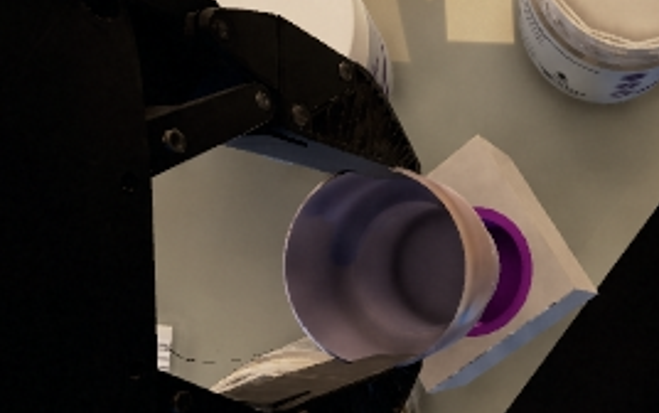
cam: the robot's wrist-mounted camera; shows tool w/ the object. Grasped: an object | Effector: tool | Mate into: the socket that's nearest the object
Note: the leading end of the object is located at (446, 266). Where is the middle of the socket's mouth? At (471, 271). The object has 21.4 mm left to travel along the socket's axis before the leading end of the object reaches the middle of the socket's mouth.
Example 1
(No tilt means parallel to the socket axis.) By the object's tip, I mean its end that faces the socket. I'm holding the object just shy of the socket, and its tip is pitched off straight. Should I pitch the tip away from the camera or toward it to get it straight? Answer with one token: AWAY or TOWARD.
TOWARD
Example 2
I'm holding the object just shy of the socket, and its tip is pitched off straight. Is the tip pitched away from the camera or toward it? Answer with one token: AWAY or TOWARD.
AWAY
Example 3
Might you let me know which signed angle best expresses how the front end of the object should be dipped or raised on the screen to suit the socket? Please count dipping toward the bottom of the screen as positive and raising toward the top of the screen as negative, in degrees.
+4.7°
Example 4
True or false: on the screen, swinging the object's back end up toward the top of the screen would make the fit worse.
False
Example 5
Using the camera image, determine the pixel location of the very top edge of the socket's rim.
(481, 218)
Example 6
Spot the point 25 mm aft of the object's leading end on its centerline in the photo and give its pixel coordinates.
(418, 267)
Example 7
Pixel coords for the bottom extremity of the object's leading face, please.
(438, 321)
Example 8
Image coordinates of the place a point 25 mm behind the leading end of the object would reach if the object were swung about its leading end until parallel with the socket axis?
(412, 260)
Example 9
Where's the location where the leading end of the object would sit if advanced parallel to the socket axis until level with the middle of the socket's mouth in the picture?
(470, 271)
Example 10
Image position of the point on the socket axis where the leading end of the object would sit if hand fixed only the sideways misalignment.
(447, 267)
